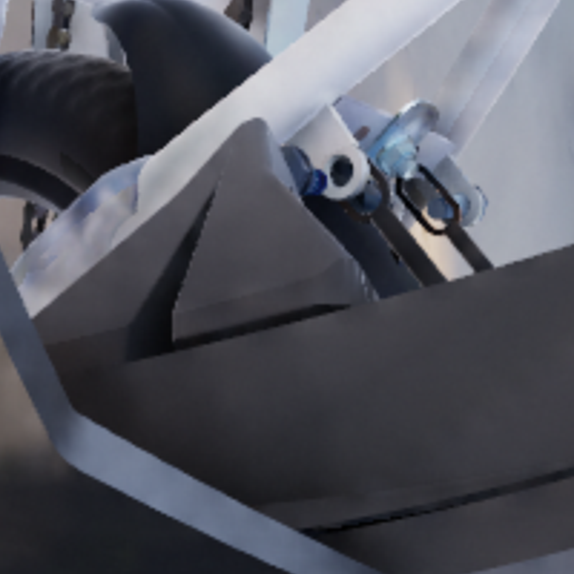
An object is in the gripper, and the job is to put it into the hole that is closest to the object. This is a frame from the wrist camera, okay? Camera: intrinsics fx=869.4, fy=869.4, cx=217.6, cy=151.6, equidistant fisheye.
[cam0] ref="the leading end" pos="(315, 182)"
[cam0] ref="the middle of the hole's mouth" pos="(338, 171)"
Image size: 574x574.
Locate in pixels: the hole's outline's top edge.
(342, 154)
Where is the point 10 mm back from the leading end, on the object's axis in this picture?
(298, 177)
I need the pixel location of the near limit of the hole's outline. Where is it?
(352, 174)
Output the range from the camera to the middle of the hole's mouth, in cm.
18.6 cm
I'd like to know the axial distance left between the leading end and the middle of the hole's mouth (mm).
3
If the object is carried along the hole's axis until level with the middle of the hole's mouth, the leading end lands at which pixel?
(322, 183)
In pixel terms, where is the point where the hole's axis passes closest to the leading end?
(331, 169)
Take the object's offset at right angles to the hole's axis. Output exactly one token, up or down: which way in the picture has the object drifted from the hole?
down
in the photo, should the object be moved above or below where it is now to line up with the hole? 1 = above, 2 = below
1
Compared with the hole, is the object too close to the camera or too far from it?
Too far
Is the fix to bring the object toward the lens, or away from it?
Toward the lens, 3 mm.
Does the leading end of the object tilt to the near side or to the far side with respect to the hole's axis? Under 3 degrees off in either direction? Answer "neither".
Far side
